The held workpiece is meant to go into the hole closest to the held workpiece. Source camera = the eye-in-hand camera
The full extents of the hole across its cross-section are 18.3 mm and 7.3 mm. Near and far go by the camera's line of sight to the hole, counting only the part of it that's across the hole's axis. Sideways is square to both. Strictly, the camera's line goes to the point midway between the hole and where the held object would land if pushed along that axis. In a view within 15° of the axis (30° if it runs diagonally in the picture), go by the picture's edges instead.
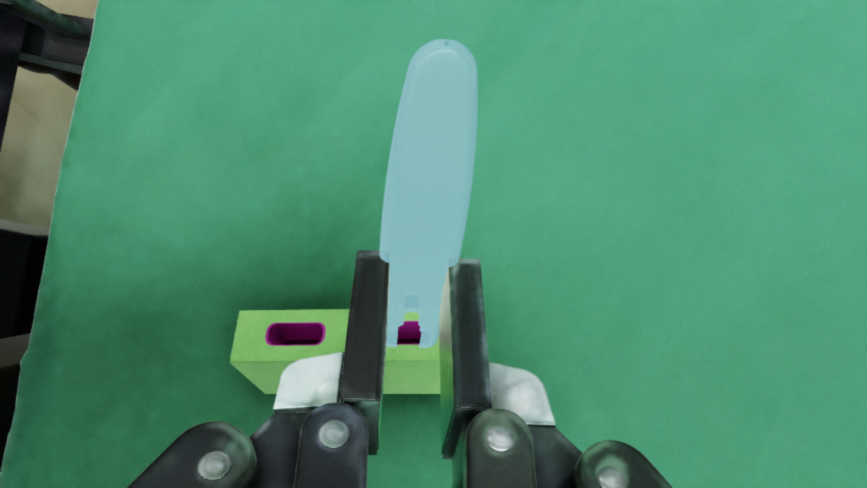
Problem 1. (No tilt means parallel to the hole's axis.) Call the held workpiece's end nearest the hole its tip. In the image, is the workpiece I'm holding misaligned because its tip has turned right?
No
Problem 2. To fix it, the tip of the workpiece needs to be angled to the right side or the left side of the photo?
It needs to be angled to the right side.
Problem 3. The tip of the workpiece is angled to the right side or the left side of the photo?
It is angled to the left side.
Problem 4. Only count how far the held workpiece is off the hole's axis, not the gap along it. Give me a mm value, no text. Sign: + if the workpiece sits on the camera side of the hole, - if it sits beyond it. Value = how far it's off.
10
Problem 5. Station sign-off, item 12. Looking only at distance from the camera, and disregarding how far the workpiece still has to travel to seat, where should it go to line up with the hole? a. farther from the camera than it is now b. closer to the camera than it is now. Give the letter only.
a
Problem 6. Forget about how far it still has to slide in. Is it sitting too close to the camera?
Yes
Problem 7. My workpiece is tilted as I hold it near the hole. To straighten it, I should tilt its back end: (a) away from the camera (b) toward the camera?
a
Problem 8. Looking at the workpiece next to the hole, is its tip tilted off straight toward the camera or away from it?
Its tip is tilted off away from the camera.
